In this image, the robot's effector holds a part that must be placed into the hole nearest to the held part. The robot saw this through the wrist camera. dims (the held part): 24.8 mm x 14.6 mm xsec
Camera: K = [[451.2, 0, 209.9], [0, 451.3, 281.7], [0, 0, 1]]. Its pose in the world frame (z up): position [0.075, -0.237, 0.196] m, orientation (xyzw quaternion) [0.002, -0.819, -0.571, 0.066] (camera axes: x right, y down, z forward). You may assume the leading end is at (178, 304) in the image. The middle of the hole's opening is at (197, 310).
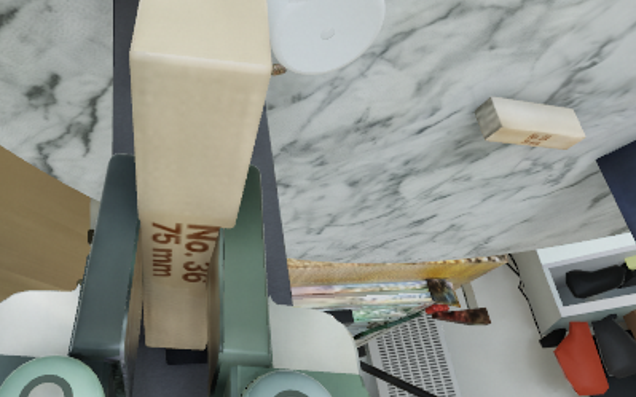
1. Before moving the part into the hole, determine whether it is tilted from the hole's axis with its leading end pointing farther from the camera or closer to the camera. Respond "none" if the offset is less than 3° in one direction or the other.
Closer

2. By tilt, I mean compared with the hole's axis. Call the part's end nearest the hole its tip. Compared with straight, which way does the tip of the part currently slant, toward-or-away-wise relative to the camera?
Toward the camera

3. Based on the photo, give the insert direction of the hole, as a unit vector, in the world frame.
[0.00, 1.00, 0.00]

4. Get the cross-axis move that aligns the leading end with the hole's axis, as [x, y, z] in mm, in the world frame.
[-5.2, 0.0, 0.4]

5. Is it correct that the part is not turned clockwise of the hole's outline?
No

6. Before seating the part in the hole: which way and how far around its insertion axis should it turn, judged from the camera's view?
counterclockwise 6°

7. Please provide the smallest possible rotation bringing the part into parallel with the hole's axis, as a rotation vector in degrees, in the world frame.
[-10, 0, 2]

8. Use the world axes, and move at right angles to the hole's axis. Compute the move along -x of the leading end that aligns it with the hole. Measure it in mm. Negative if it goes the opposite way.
5
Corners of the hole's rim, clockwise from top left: (162, 263), (226, 261), (235, 361), (165, 365)
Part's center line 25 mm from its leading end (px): (183, 247)
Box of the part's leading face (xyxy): [144, 261, 208, 351]
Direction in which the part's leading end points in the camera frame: [-0.10, 0.51, 0.85]
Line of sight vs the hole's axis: 17°
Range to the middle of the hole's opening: 12.1 cm
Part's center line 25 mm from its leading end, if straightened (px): (180, 266)
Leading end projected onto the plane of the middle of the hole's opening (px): (178, 311)
